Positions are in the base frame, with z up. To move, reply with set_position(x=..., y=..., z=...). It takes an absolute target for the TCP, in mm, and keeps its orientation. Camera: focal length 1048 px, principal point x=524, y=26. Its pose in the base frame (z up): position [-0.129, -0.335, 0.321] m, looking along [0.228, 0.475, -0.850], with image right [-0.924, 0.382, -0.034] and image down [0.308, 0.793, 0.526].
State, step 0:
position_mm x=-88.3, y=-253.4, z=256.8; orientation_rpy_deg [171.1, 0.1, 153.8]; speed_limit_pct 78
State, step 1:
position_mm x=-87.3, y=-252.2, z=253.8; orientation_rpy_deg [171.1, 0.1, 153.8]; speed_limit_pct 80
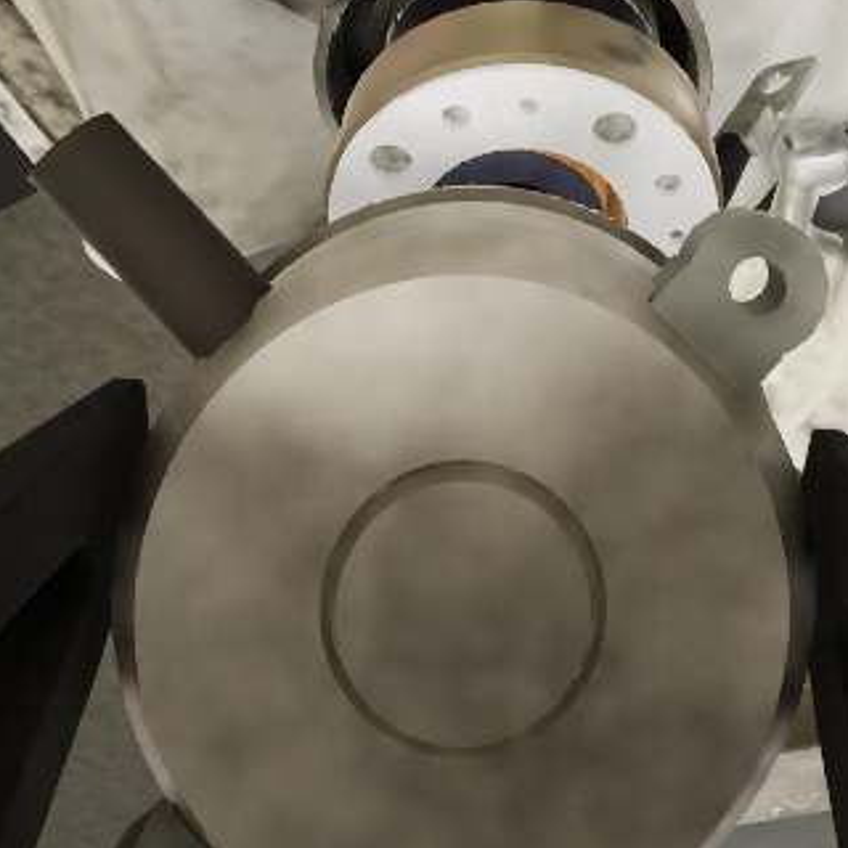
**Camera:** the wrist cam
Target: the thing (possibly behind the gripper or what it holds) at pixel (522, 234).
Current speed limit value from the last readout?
80%
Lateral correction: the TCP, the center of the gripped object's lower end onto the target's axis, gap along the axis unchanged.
set_position(x=-95.3, y=-259.9, z=253.8)
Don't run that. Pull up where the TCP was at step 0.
x=-88.3, y=-253.4, z=256.8
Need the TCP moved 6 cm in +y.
set_position(x=-87.3, y=-192.2, z=253.8)
